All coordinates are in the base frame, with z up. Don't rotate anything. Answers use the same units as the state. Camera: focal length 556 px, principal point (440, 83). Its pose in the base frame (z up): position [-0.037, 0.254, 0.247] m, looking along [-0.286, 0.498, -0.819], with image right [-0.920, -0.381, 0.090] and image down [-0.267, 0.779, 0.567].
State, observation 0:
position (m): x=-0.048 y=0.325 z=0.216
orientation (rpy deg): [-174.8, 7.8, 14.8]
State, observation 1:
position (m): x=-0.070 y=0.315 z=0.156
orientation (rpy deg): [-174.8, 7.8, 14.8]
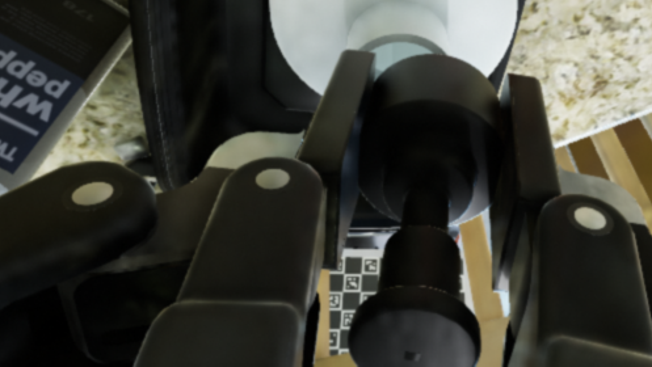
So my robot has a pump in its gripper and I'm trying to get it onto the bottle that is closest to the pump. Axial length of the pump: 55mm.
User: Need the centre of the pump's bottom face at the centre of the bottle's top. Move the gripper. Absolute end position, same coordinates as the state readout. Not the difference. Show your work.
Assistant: Now at x=-0.070 y=0.315 z=0.156
Move by x=0.007 y=0.001 z=-0.009
x: -0.070 + 0.007 = -0.063
y: 0.315 + 0.001 = 0.316
z: 0.156 - 0.009 = 0.147
=> x=-0.063 y=0.316 z=0.147
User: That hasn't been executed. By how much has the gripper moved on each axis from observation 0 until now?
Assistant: x=-0.022 y=-0.010 z=-0.060
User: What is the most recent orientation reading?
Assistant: [-174.8, 7.8, 14.8]
